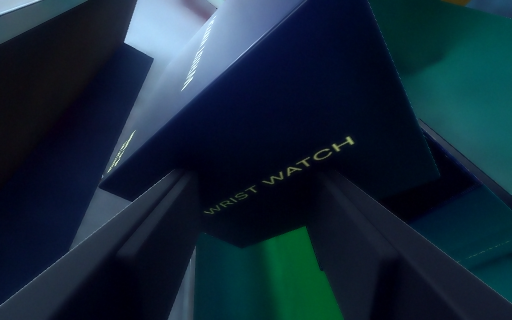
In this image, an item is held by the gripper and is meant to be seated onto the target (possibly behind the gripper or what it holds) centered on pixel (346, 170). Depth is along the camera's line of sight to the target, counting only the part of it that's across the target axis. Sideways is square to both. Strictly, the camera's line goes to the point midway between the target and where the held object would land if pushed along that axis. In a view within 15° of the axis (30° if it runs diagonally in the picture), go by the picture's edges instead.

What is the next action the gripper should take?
Swing the item's tail end 13 degrees down in the image and 3 degrees away from the camera, pivoting on its leading end. Roll it 7 degrees counterclockwise, as seen from its tail end. Move the item 5.7 mm toward the camera. Then slide it straight on.
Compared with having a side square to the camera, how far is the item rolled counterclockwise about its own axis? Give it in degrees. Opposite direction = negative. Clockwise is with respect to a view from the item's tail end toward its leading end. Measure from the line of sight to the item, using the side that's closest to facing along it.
-22
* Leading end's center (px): (303, 147)
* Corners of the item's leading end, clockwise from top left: (245, 134), (356, 58), (442, 178), (241, 249)
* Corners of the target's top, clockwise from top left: (284, 164), (371, 80), (486, 184), (319, 272)
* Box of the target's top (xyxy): [284, 80, 486, 272]
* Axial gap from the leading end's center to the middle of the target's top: 34.5 mm
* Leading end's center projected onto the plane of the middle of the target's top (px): (340, 166)
